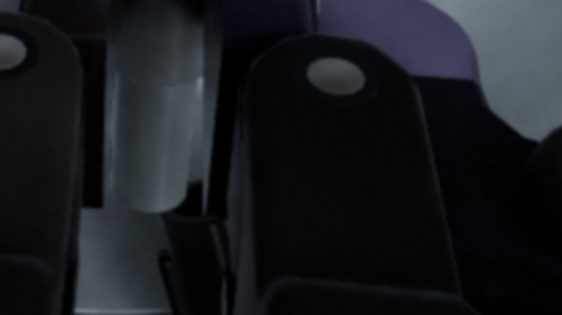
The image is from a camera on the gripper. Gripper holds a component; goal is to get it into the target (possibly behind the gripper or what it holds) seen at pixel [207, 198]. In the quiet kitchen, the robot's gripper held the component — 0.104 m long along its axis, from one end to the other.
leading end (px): (148, 188)
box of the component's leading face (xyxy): [110, 165, 186, 212]
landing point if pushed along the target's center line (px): (160, 230)
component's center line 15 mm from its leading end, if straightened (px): (115, 68)
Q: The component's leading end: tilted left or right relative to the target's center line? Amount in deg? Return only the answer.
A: 15.6 degrees left
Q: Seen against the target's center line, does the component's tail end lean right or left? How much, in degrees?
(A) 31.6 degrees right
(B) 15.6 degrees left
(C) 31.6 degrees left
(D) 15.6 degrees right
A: D
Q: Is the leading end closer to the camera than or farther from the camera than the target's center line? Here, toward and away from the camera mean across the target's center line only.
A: closer
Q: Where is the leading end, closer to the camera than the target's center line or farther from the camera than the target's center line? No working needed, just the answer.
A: closer
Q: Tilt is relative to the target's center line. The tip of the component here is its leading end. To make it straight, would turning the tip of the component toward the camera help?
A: Yes
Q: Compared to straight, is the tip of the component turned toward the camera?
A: No
